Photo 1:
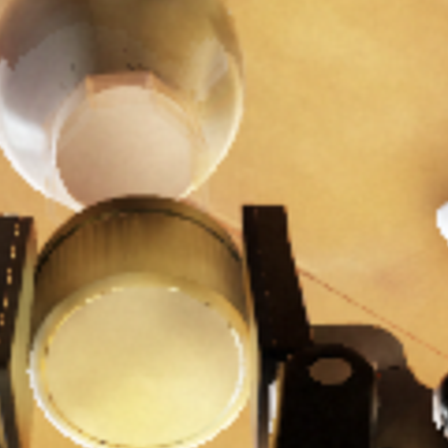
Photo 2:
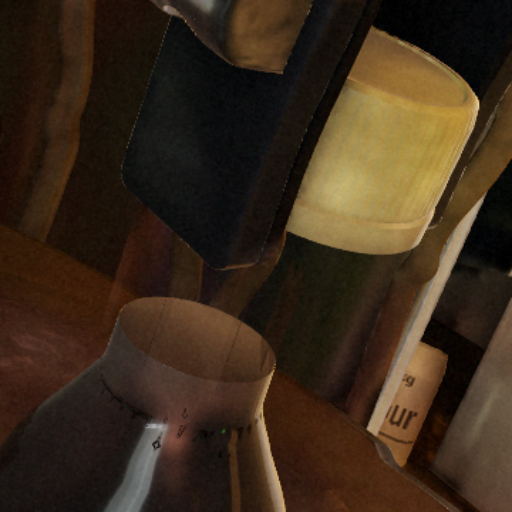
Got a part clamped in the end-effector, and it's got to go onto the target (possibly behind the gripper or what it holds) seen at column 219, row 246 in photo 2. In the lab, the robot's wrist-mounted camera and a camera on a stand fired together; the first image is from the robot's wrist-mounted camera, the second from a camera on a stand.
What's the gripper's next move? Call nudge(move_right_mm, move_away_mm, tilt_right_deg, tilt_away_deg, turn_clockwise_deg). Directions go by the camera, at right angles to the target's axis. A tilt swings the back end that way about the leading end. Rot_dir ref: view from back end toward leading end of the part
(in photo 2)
nudge(-9.4, 6.6, -1, 5, 0)
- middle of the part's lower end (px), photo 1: (139, 292)
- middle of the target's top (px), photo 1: (126, 184)
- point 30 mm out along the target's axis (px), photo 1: (140, 269)
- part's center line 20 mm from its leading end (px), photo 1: (142, 370)
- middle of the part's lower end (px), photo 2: (311, 187)
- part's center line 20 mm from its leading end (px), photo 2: (365, 53)
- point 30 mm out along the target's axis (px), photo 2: (286, 54)
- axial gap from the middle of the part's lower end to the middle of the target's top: 15.4 mm
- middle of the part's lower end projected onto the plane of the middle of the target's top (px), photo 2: (274, 284)
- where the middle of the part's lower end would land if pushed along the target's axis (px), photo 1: (132, 248)
